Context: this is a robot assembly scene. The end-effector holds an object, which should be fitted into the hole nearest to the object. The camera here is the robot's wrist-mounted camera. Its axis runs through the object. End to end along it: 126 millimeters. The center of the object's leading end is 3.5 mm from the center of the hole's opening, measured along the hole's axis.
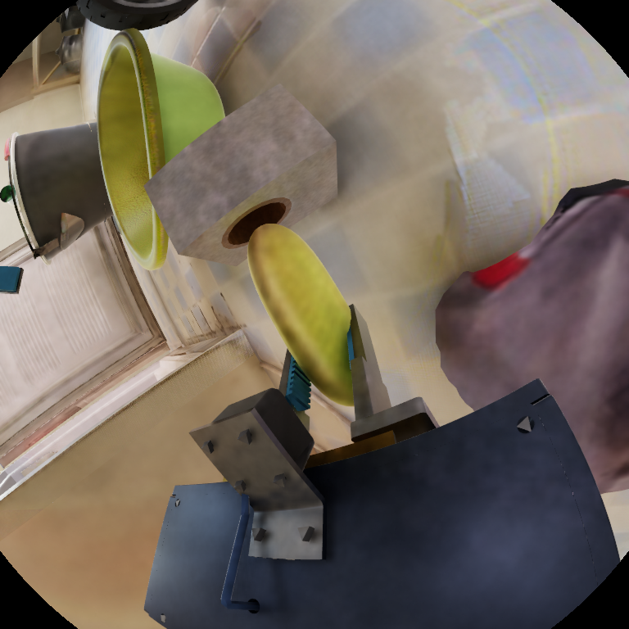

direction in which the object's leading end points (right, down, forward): [-0.49, -0.87, 0.06]
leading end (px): (261, 228)
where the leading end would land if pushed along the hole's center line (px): (258, 224)
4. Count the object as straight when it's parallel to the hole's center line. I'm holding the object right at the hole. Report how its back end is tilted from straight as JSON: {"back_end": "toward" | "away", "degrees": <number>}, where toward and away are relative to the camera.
{"back_end": "toward", "degrees": 5}
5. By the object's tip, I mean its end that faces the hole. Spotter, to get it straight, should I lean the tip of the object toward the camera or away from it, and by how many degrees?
Toward the camera, 5°
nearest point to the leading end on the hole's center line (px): (260, 228)
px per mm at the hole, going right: 1.6
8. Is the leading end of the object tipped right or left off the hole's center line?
right
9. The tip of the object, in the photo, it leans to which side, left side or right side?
right
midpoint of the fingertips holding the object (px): (327, 331)
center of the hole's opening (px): (257, 224)
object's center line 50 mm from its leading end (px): (299, 294)
